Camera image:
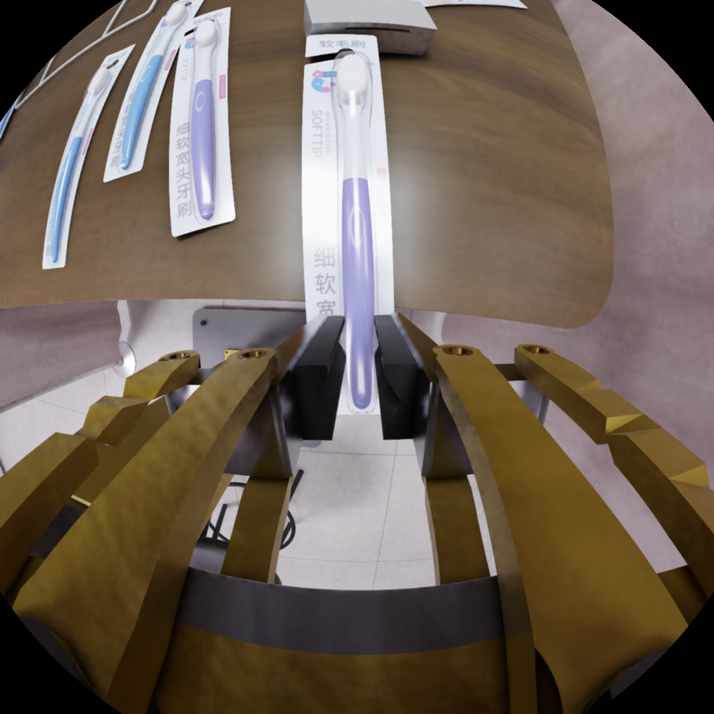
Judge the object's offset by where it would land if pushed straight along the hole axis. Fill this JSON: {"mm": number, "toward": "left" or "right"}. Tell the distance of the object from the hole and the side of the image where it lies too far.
{"mm": 22.6, "toward": "left"}

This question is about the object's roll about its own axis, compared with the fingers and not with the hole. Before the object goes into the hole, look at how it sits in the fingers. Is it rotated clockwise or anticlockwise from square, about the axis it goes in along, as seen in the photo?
It's rotated clockwise from square.

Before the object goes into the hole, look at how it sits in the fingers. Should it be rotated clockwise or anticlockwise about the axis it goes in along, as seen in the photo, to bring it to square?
It should be rotated anticlockwise.

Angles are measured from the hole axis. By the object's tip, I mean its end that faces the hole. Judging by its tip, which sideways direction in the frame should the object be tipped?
Left

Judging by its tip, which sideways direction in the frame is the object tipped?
Right

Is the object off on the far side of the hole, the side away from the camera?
No

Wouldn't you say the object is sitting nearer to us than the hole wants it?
Yes

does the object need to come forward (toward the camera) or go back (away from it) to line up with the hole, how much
back, 6.6 mm

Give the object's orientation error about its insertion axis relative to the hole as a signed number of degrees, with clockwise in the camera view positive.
-4.7°

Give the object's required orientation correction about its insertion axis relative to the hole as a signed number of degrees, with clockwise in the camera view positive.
4.7°

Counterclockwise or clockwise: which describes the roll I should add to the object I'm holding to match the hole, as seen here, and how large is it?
Clockwise, 4.7°.
